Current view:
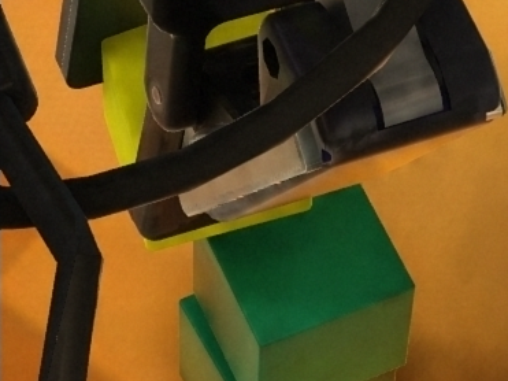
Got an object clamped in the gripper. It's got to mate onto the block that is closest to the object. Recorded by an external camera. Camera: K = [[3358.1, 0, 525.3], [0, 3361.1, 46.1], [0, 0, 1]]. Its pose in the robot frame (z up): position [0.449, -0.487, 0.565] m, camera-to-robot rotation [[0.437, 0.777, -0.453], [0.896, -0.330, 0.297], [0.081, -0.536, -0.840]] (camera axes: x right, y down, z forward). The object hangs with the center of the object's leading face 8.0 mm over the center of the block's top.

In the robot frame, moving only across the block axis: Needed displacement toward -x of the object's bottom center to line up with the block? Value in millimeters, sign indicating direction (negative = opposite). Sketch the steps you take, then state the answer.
Move to the right ≈ 16.9 mm, along [0.42, 0.91, 0.00]
Move away from the viewer ≈ -11.7 mm, along [-0.91, 0.42, 0.00]
x: 16.9 × 0.42 + -11.7 × -0.91 = 17.7 mm
Answer: -17.7

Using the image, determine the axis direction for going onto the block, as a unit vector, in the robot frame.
[0.00, 0.00, -1.00]

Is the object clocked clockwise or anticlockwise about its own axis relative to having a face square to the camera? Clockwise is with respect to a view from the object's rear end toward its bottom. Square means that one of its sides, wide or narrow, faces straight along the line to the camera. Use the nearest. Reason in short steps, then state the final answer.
Across its bottom, its midline runs from (124, 183) to (288, 141)
Square to the camera, that would run from (121, 164) to (292, 160)
So it's rolled about 15° anticlockwise
Answer: anticlockwise

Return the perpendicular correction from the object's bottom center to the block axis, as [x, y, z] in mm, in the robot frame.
[17.7, 10.4, 0.0]

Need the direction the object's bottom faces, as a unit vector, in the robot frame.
[0.01, 0.01, -1.00]

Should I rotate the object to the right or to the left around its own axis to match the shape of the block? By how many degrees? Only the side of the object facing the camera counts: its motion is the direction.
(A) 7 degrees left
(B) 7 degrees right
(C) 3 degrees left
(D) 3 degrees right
B

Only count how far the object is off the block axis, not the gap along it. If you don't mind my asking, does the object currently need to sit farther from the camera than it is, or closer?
closer

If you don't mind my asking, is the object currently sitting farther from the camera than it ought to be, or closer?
farther

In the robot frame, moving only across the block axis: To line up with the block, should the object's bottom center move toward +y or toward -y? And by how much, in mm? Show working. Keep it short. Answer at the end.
Move to the right ≈ 16.9 mm, along [0.42, 0.91, 0.00]
Move away from the viewer ≈ -11.7 mm, along [-0.91, 0.42, 0.00]
y: 16.9 × 0.91 + -11.7 × 0.42 = 10.5 mm
Answer: +y, 10.5 mm

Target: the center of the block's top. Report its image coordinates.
(304, 247)

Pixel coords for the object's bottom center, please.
(207, 162)

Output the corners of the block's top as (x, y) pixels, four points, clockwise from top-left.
(191, 208), (346, 150), (417, 286), (259, 348)

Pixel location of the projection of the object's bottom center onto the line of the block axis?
(305, 224)

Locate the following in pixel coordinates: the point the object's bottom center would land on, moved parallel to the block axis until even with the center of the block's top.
(207, 185)
